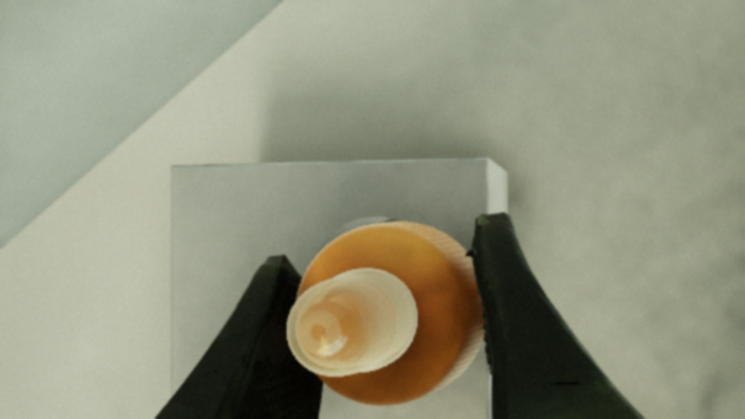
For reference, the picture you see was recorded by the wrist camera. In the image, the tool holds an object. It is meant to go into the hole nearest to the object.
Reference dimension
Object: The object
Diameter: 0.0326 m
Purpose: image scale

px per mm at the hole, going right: 4.2
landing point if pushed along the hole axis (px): [428, 294]
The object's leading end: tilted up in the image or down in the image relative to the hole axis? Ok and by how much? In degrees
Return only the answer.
down, 5°
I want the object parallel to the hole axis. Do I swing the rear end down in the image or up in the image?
down
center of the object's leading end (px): [402, 308]
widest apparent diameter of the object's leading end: 174 px
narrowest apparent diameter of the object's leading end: 167 px
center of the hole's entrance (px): [375, 289]
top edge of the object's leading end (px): [403, 222]
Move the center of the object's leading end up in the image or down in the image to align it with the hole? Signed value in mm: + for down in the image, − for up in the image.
-0.6
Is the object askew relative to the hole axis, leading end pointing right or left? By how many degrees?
right, 1°
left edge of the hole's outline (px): [307, 288]
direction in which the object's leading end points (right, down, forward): [0.27, 0.10, 0.96]
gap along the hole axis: 27.2 mm
